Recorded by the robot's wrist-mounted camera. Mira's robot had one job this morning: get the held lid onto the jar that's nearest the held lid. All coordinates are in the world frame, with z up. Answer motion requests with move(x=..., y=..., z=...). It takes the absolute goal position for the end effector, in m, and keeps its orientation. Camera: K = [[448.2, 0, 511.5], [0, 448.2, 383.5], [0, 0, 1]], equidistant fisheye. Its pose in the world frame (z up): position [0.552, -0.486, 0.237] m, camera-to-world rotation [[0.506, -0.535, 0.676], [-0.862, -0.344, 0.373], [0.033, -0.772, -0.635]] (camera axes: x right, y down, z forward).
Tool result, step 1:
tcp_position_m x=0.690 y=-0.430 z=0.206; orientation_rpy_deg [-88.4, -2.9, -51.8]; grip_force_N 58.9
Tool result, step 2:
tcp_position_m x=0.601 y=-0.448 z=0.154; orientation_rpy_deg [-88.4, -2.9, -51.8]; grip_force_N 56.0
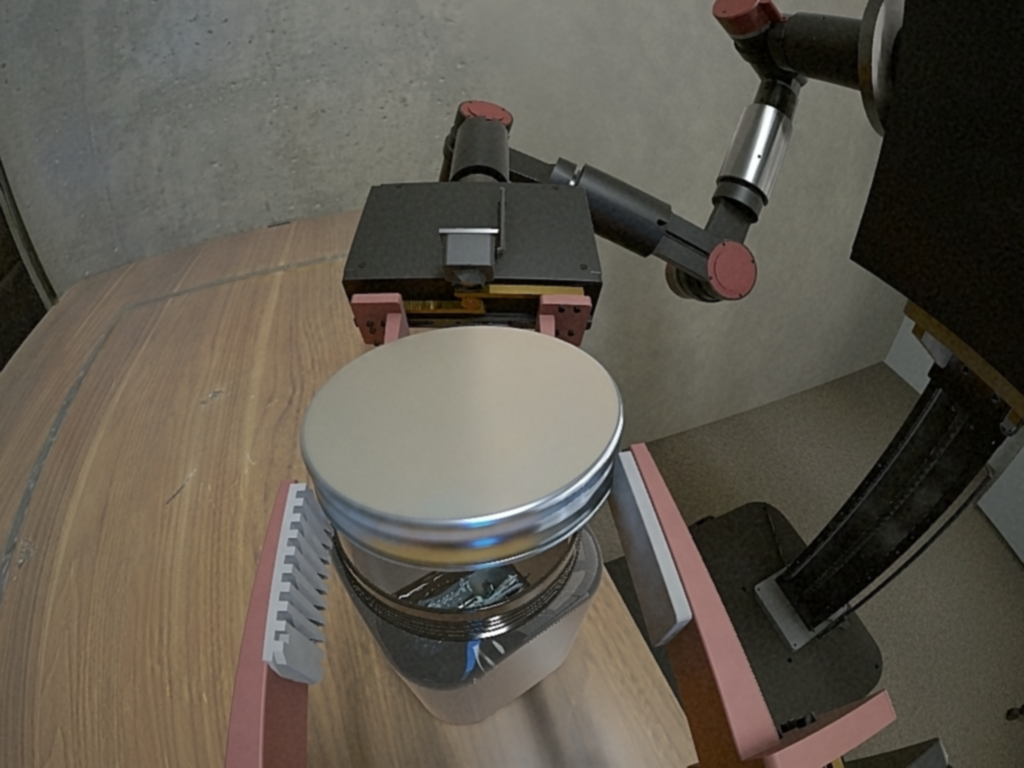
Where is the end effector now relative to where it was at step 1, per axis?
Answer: x=-0.089 y=-0.018 z=-0.052
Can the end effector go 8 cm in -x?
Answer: move(x=0.521, y=-0.448, z=0.154)
